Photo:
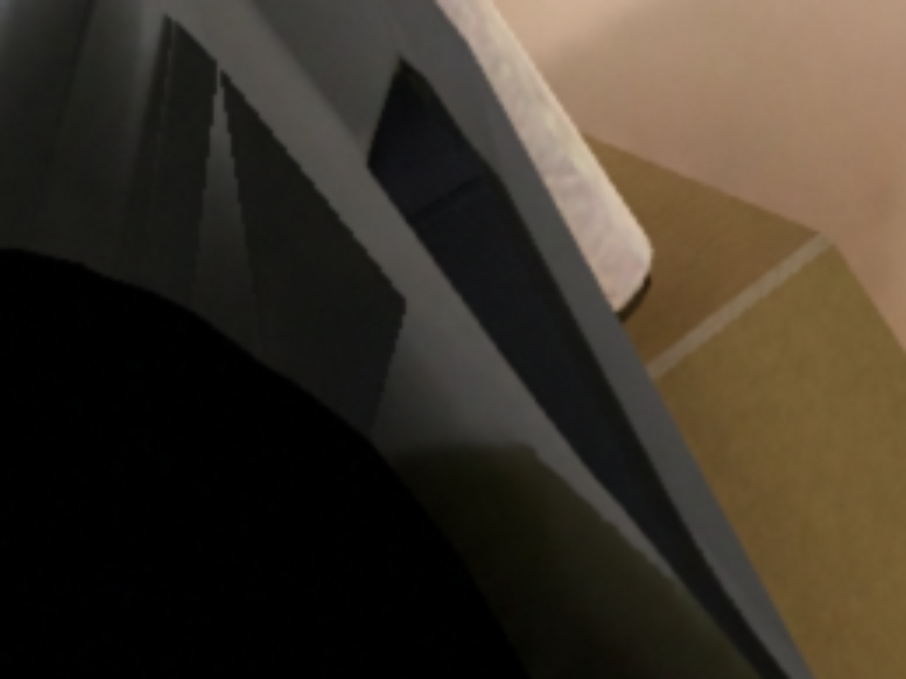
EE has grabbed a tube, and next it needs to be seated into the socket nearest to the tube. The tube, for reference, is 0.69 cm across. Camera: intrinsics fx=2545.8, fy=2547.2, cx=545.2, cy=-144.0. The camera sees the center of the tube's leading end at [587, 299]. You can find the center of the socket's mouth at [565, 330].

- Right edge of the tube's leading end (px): [656, 250]
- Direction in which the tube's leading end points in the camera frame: [0.53, 0.82, 0.23]
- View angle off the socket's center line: 72.2 degrees
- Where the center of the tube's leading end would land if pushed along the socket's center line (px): [607, 328]
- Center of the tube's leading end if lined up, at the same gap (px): [545, 301]

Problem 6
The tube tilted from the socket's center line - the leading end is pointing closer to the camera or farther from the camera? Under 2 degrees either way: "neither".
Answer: Farther

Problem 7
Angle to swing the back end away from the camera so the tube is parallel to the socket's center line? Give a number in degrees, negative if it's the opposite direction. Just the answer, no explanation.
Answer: 4.8

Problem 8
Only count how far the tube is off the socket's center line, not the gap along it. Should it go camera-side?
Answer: No.

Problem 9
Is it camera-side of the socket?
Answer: Yes.
